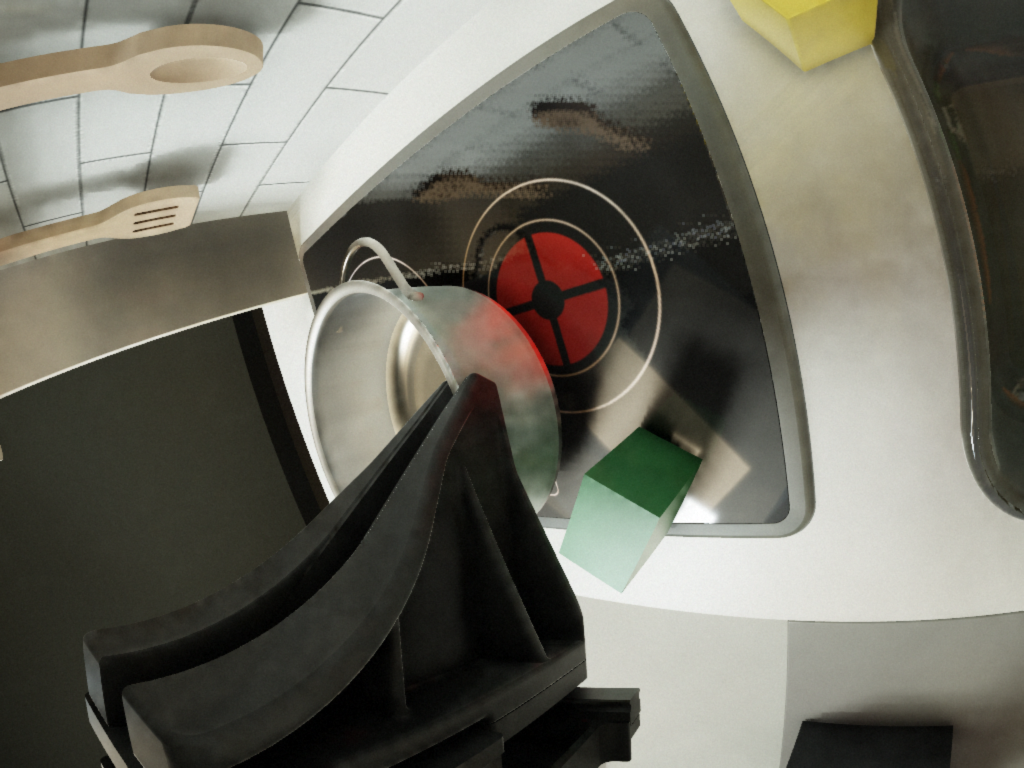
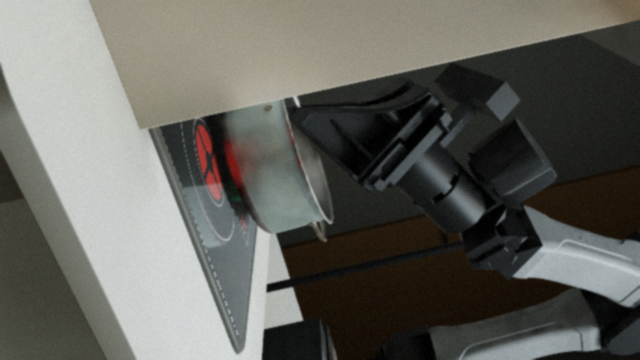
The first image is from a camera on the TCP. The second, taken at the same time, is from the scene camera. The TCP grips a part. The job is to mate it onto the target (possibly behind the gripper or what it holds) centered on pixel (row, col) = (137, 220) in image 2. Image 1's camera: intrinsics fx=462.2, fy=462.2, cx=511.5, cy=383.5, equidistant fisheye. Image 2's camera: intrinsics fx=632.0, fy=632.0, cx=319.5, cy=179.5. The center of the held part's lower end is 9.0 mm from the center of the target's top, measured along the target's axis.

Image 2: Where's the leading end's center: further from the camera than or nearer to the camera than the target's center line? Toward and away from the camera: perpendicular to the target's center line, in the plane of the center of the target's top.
further
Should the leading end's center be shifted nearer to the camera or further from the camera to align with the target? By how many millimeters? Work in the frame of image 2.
16.0 mm nearer
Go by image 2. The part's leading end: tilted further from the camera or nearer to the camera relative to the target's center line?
further
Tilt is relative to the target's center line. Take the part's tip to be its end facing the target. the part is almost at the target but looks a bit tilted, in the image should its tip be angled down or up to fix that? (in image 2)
its tip should be angled up.
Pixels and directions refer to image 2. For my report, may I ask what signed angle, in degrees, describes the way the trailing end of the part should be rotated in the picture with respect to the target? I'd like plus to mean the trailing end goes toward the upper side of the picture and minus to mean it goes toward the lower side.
-5°
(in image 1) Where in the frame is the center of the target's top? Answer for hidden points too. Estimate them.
(456, 339)
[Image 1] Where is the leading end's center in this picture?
(470, 409)
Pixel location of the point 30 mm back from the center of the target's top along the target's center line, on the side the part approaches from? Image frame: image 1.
(405, 356)
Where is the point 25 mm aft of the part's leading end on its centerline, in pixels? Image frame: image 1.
(426, 424)
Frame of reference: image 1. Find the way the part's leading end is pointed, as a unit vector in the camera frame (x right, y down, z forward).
[0.67, -0.21, 0.71]
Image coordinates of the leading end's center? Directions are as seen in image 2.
(244, 168)
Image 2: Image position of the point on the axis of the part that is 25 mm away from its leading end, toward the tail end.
(274, 158)
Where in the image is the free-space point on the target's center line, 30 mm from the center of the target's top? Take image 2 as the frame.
(258, 127)
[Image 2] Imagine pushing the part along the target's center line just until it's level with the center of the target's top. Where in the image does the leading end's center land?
(233, 171)
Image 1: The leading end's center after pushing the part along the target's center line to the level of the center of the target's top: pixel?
(484, 402)
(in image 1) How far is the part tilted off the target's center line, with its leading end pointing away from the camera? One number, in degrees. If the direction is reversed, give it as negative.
0
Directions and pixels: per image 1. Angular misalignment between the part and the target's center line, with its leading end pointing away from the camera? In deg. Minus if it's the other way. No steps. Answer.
0
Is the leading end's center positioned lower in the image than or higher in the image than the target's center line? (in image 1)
lower
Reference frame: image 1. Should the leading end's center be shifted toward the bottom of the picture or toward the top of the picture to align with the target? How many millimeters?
31.9 mm up
